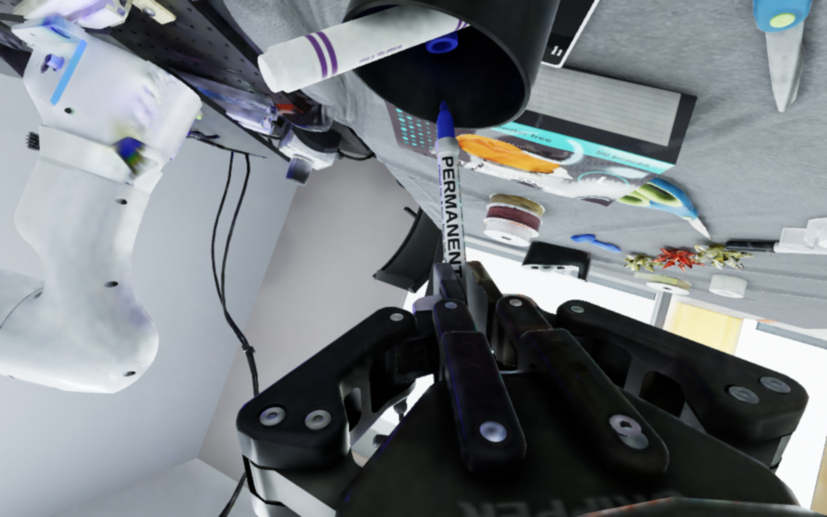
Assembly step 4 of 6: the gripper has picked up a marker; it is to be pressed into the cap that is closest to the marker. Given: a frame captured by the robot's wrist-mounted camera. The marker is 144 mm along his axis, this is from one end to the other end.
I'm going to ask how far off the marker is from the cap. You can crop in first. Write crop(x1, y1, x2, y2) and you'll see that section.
crop(360, 0, 510, 150)
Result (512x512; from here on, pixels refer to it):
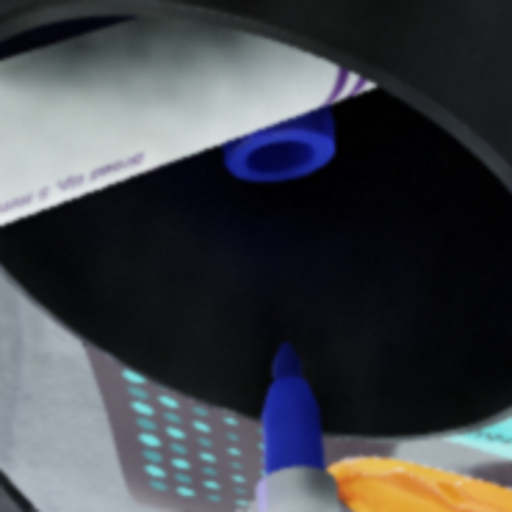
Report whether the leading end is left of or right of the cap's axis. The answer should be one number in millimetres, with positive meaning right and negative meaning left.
-1.5
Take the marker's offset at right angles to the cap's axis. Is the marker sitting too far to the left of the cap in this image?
Yes
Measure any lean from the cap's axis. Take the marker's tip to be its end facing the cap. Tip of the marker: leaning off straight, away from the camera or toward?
Away
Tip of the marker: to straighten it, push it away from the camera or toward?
Toward
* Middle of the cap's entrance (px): (279, 158)
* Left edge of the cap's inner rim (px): (246, 163)
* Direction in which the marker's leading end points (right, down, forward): [-0.05, -0.97, 0.22]
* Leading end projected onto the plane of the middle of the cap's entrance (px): (269, 159)
